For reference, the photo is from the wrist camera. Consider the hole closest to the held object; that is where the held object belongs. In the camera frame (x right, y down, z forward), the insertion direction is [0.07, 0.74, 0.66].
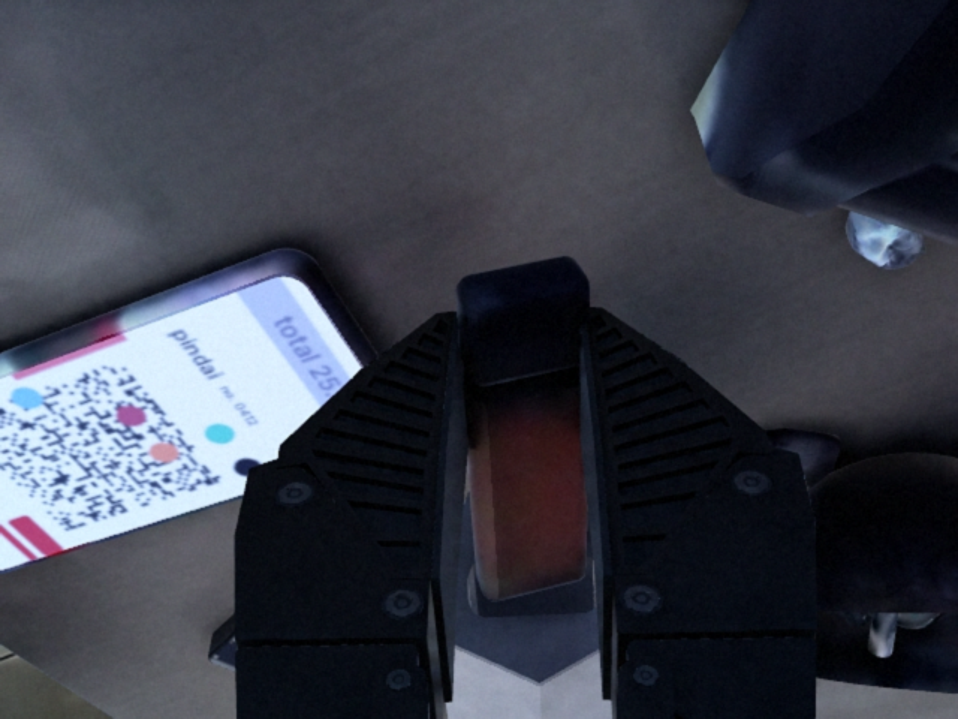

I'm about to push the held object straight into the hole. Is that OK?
No. Turn the held object 14° clockwise, as seen from its rear end. Then push it straight in.
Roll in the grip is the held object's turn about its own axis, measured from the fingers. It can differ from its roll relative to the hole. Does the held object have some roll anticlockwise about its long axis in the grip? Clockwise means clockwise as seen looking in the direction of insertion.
Yes
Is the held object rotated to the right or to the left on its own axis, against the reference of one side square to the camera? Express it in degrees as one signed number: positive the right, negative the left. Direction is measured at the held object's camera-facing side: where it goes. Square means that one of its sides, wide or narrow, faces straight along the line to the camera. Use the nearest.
16
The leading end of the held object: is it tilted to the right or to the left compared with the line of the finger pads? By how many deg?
0°
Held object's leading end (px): [531, 579]
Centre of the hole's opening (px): [534, 585]
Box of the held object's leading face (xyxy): [479, 554, 583, 605]
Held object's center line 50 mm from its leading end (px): [526, 411]
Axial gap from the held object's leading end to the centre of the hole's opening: 1.9 mm
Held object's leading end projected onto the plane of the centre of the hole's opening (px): [532, 584]
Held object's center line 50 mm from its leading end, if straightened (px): [522, 413]
